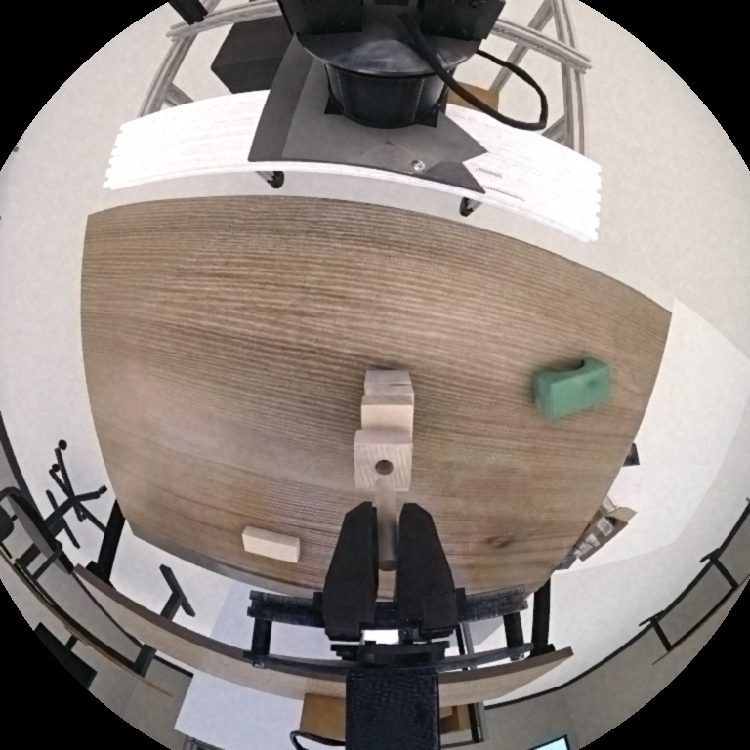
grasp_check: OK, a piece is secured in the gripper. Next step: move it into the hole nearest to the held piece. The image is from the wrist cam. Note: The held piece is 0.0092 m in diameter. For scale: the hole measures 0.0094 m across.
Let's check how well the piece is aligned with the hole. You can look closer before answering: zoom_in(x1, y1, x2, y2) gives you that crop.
zoom_in(330, 440, 430, 540)
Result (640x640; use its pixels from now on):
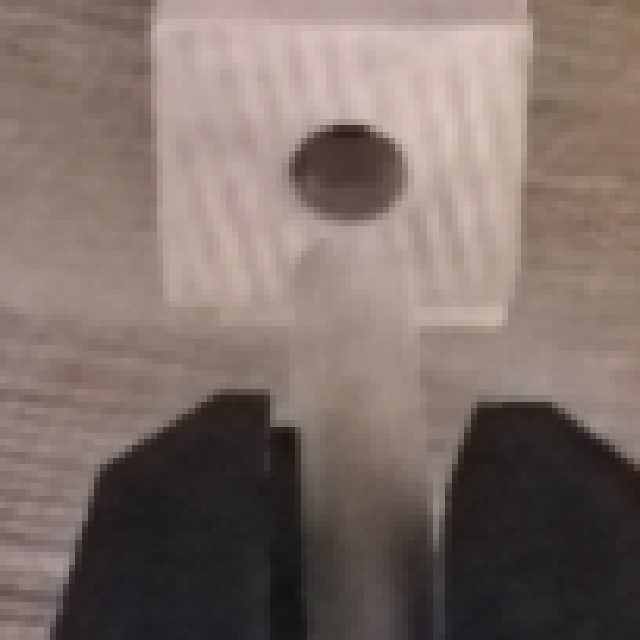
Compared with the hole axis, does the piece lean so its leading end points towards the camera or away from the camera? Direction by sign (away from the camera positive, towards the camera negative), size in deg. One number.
-5
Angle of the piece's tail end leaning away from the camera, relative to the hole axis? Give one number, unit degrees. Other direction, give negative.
5
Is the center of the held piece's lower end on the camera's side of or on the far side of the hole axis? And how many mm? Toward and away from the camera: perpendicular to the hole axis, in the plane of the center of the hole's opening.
0 mm
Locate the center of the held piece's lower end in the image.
[351, 274]
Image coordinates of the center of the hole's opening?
[348, 176]
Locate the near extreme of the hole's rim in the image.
[347, 128]
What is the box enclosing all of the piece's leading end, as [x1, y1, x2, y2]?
[291, 230, 412, 317]
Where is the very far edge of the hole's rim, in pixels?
[348, 223]
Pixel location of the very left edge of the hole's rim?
[288, 177]
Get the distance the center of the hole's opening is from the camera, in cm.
15.8 cm
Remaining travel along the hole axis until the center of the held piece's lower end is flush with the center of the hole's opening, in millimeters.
13 mm
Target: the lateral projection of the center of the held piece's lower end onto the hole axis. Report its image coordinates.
[348, 273]
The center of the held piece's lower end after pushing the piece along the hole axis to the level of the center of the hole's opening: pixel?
[350, 177]
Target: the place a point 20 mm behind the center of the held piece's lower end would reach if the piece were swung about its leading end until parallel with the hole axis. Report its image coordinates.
[353, 451]
